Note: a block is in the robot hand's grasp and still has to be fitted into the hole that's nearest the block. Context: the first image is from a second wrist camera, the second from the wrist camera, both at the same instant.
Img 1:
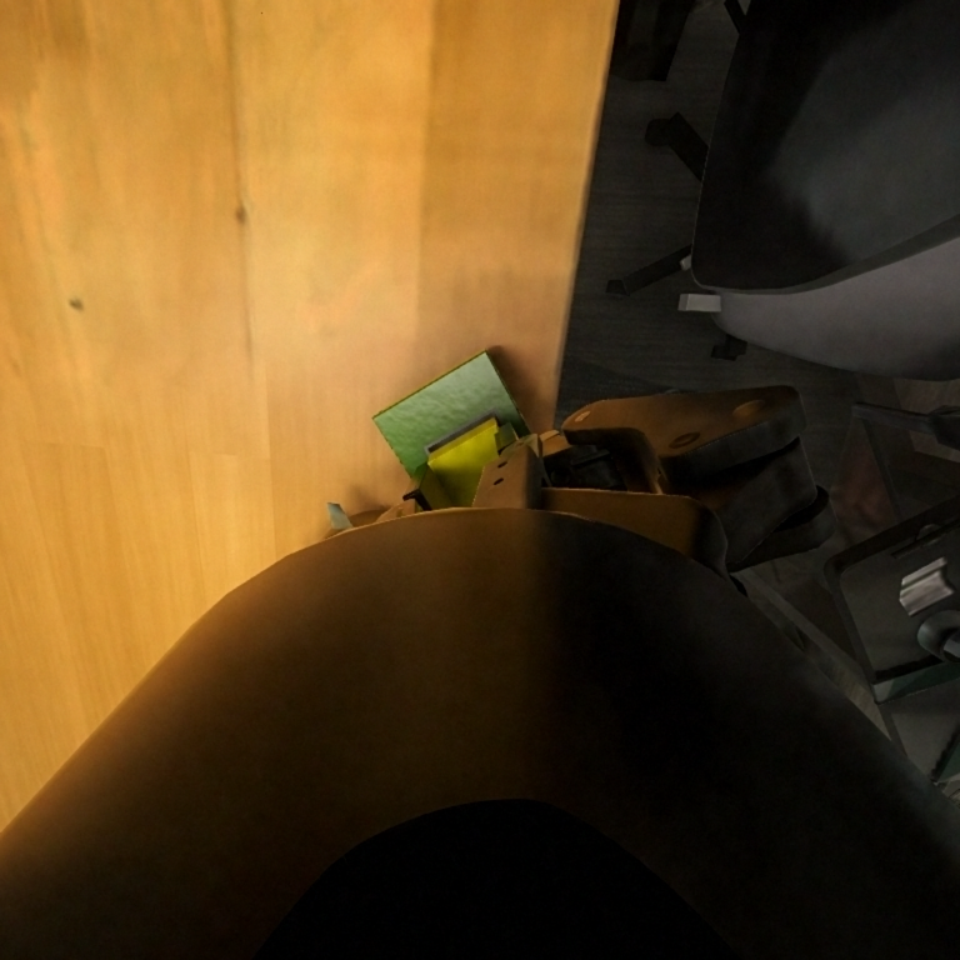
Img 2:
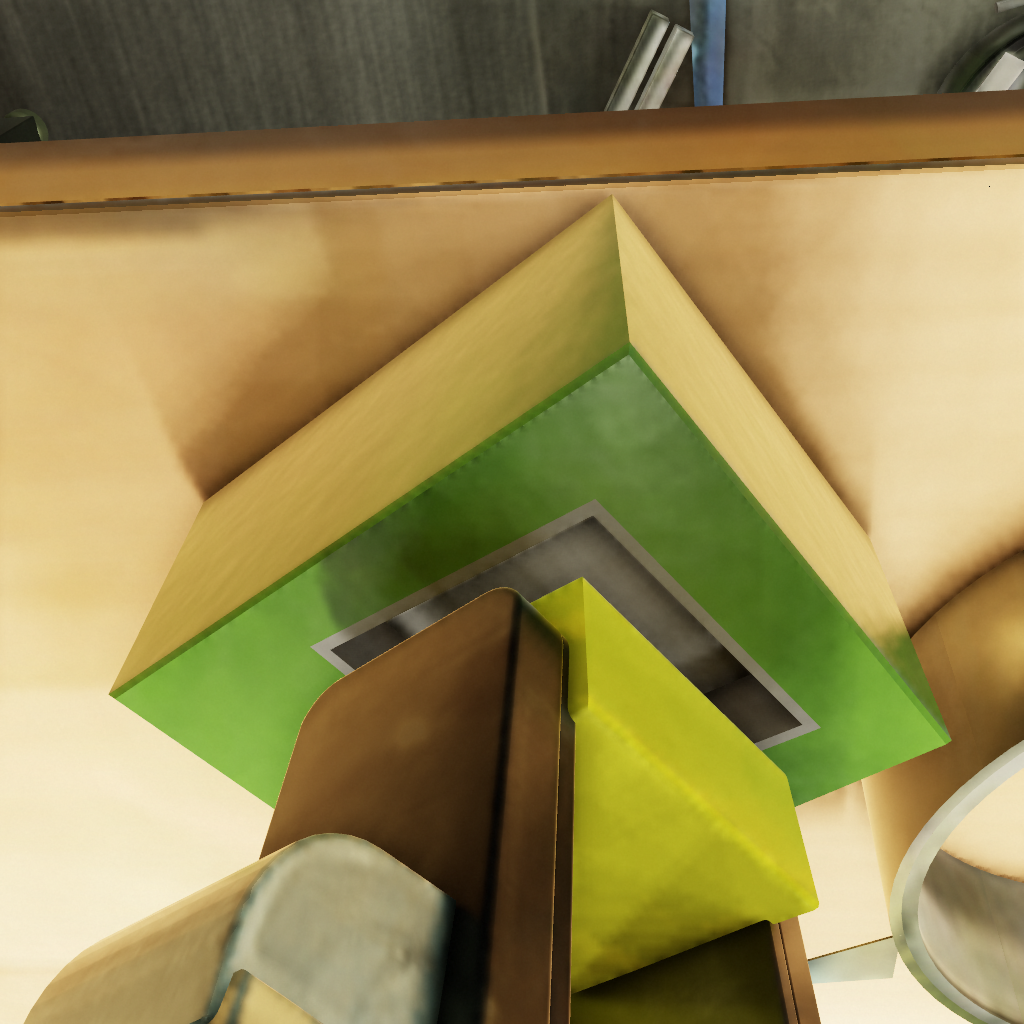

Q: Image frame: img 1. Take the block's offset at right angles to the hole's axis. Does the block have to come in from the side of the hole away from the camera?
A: No
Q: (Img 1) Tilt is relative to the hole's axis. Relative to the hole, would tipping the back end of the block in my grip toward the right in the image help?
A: No
